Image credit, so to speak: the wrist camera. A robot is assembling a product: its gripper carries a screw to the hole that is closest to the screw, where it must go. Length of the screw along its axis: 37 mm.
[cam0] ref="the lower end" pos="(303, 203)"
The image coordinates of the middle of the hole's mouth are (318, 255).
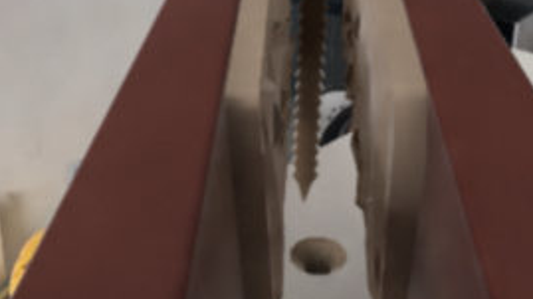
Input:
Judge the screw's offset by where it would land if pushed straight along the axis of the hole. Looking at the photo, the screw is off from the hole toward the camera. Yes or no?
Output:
No
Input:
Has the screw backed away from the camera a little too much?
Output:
Yes
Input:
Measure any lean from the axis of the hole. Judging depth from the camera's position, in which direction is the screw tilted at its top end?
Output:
Toward the camera's position
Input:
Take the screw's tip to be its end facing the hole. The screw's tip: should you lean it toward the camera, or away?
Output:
toward
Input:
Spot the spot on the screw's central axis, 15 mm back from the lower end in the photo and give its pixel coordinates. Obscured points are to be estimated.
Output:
(308, 105)
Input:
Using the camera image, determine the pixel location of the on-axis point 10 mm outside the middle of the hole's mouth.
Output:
(322, 188)
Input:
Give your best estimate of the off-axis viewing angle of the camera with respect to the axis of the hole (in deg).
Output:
52
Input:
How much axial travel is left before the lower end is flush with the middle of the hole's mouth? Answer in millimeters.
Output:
7 mm
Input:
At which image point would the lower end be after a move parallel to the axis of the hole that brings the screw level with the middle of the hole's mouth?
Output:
(301, 246)
